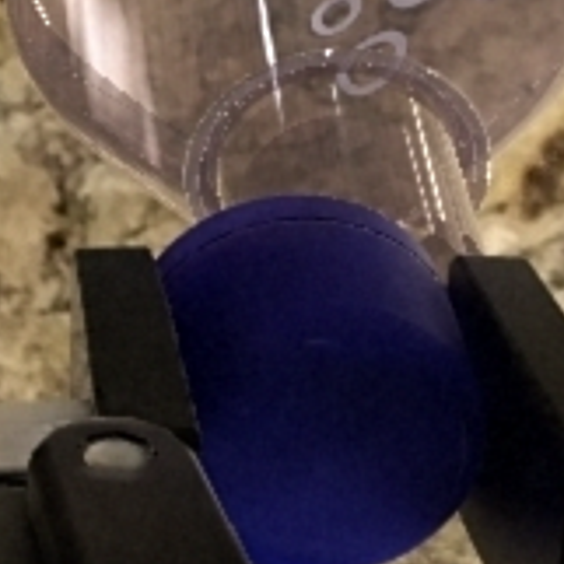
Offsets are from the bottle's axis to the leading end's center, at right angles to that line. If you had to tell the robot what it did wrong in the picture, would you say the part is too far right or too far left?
I'd say it's too far left.
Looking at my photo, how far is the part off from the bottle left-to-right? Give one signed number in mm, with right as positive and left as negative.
-7.5 mm
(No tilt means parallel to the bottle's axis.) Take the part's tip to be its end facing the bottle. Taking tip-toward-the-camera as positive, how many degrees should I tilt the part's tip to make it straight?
5 degrees
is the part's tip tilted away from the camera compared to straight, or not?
yes
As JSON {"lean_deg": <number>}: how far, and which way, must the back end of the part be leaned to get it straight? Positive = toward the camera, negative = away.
{"lean_deg": -5}
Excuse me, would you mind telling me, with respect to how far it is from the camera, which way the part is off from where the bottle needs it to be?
Too near the camera
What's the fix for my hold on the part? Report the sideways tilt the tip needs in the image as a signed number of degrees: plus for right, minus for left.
4°
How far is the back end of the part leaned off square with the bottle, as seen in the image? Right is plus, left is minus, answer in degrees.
4°
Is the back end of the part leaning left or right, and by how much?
Right, 4°
